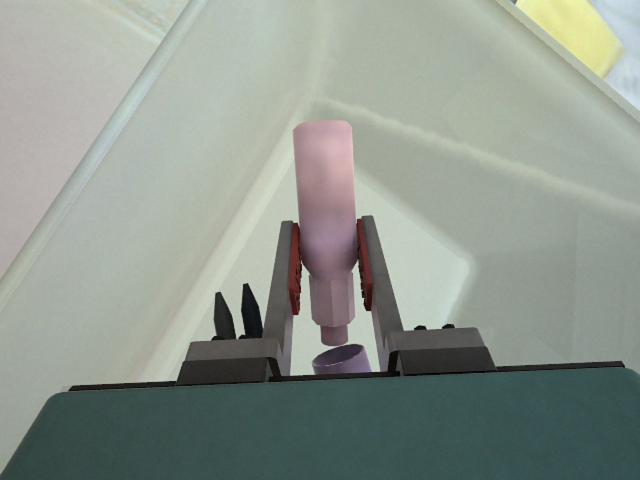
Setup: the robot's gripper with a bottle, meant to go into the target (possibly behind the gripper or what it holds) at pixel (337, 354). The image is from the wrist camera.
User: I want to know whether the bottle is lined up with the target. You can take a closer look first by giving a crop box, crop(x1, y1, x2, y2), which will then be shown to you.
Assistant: crop(260, 250, 430, 420)
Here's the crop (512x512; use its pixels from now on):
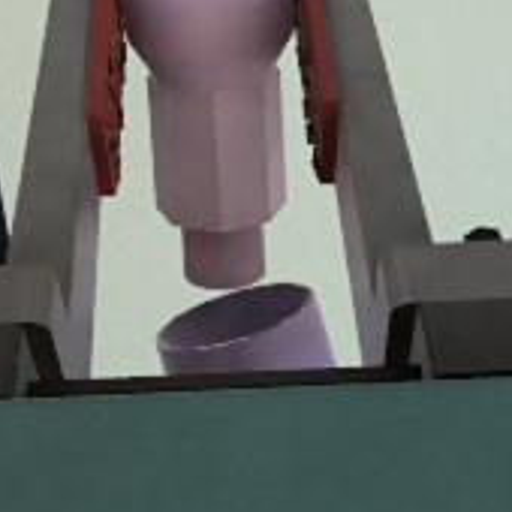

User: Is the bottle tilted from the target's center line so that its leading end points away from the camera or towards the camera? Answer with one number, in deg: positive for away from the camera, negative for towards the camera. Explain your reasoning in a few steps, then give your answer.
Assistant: If it were straight, the bottle would be seen about 76° from end-on
It's seen about 64° from end-on
Its tail end leans 76 - 64 = 12° towards the camera, so its leading end points away from the camera
Answer: 12

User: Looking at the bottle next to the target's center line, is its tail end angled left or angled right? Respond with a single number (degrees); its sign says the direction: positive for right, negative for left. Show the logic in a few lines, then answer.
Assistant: Leading end at [224, 270]
30 mm back along its center line: [213, 88]
If it were straight, that would be at [170, 89]
The difference has a component of 41.0 px right
At about 6.38 px/mm, that's 41.0 / 6.38 = 6.4 mm
Its tail end leans asin(6.4 / 30) = 12° that way, so its leading end points left
Answer: 12

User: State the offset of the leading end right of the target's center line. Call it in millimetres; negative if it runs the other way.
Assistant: 0.5

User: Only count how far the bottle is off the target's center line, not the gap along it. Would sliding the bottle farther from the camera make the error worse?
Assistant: Yes

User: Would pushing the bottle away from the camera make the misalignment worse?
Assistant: Yes
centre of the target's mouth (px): [234, 315]
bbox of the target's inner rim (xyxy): [164, 285, 306, 348]
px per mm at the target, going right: 6.5
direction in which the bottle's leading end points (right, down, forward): [0.06, 0.98, 0.17]
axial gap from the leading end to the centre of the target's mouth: 5.6 mm
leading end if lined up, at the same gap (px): [224, 279]
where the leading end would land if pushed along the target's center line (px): [235, 305]
